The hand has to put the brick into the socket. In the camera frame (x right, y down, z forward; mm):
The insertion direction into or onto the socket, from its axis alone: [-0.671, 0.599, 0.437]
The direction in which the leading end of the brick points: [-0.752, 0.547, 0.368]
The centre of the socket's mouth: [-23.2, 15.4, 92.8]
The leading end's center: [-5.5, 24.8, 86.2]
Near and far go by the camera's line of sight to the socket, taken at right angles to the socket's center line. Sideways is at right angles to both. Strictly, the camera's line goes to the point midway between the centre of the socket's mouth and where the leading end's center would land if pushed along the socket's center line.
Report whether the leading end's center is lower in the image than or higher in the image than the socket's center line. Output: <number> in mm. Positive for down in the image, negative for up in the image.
+19.0

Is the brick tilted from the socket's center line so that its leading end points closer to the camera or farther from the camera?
closer

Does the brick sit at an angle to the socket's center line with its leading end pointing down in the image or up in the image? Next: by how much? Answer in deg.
5° up
